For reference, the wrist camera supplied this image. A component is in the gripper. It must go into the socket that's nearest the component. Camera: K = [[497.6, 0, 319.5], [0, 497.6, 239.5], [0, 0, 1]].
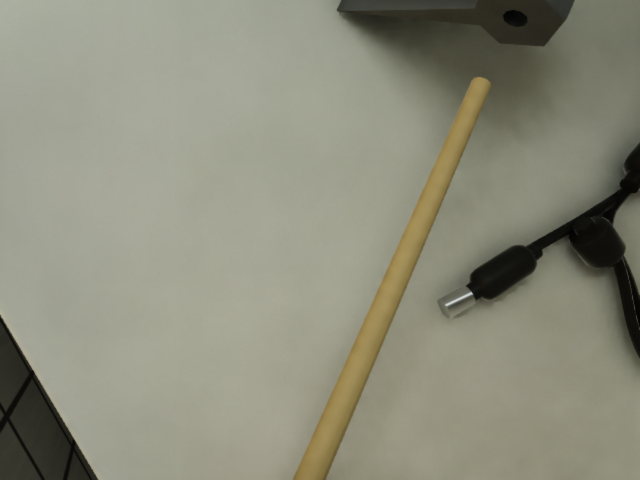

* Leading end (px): (481, 83)
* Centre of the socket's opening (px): (515, 18)
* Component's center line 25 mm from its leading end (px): (438, 181)
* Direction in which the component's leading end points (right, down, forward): [0.42, -0.88, 0.20]
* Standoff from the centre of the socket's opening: 16.3 mm
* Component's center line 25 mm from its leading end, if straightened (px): (436, 184)
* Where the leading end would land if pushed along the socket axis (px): (509, 20)
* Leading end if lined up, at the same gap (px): (487, 82)
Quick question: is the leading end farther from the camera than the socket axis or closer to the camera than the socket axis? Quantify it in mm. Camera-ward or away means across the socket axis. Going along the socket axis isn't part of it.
1.2 mm farther
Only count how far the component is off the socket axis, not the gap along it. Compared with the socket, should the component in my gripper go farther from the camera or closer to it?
It should go closer to the camera.
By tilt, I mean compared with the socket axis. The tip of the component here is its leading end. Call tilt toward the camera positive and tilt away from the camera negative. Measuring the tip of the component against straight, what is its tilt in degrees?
-5°
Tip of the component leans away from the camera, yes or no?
Yes
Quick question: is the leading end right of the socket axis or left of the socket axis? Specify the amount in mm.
1.0 mm left
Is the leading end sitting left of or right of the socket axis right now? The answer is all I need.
Left
